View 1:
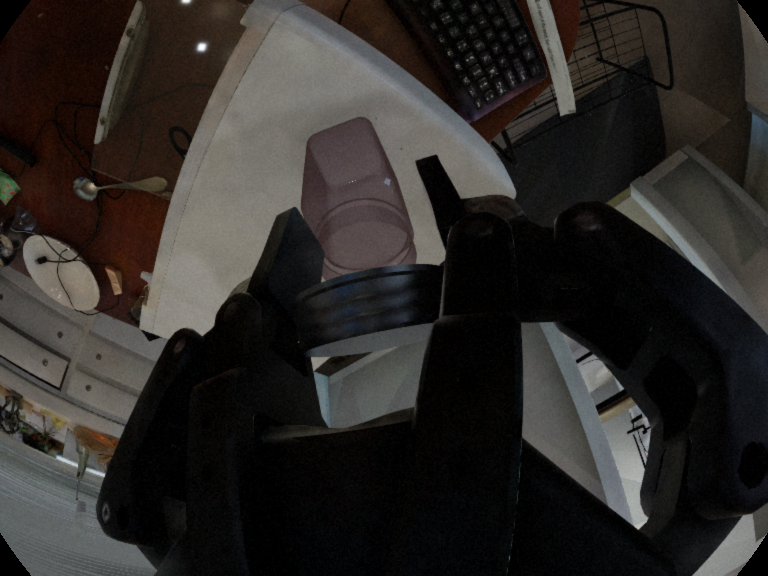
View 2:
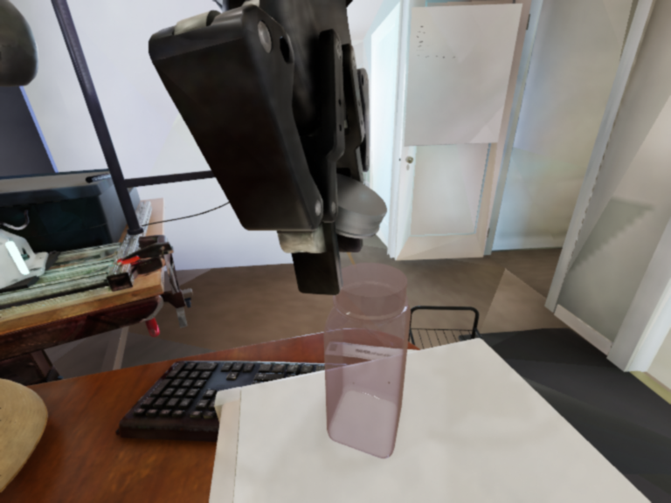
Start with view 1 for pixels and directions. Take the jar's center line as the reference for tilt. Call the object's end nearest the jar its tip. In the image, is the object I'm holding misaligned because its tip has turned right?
No
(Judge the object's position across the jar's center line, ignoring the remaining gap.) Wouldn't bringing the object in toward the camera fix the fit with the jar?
No
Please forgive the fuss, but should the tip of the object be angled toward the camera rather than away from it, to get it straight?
No
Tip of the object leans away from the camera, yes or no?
No
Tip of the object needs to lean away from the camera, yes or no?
Yes
